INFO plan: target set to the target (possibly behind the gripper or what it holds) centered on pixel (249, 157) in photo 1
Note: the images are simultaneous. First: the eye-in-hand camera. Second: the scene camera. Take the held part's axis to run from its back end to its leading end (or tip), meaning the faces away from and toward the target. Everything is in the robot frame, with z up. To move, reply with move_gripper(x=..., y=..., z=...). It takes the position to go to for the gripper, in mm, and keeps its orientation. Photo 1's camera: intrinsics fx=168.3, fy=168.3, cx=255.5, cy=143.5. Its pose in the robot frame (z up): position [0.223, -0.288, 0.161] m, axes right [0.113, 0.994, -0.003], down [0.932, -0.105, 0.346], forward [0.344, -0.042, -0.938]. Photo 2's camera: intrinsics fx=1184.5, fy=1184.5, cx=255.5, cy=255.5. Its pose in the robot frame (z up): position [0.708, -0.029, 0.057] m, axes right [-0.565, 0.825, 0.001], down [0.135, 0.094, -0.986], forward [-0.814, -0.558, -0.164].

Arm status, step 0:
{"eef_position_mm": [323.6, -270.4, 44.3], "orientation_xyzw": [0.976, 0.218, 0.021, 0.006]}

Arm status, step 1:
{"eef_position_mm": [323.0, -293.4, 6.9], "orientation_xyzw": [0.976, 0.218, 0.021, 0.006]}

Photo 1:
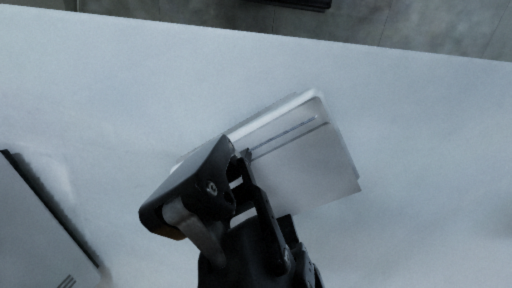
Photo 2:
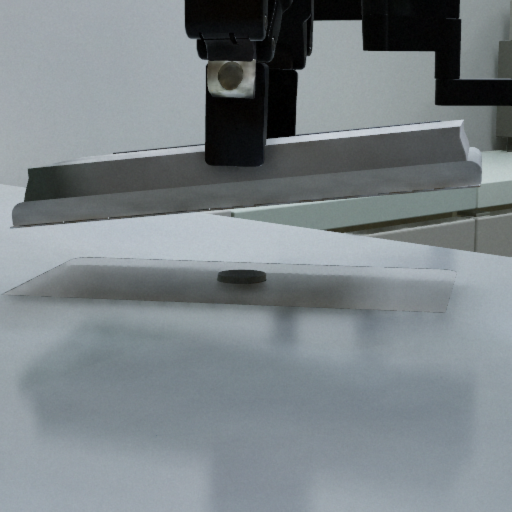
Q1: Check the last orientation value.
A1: [0.976, 0.218, 0.021, 0.006]
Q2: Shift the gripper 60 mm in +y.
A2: move_gripper(x=323.0, y=-233.4, z=6.9)
